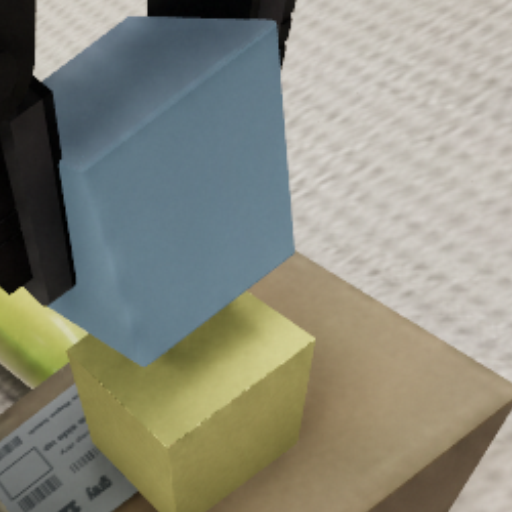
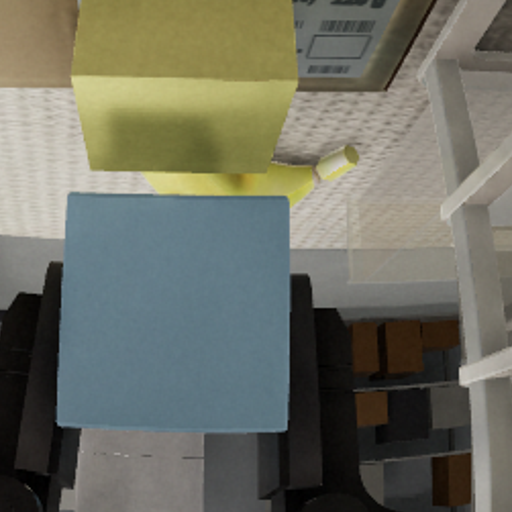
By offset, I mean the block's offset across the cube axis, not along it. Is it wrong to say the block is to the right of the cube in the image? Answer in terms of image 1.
Yes

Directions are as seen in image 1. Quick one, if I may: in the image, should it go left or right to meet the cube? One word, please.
right

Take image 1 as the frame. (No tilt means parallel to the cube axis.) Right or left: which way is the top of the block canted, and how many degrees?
Left, 7 degrees

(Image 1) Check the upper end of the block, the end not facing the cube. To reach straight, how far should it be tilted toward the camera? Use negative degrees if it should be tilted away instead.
10°

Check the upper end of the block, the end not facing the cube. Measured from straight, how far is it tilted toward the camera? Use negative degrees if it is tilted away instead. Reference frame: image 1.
-10°

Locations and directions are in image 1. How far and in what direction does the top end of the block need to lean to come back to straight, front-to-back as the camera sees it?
10° toward the camera

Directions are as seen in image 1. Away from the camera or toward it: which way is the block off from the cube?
away
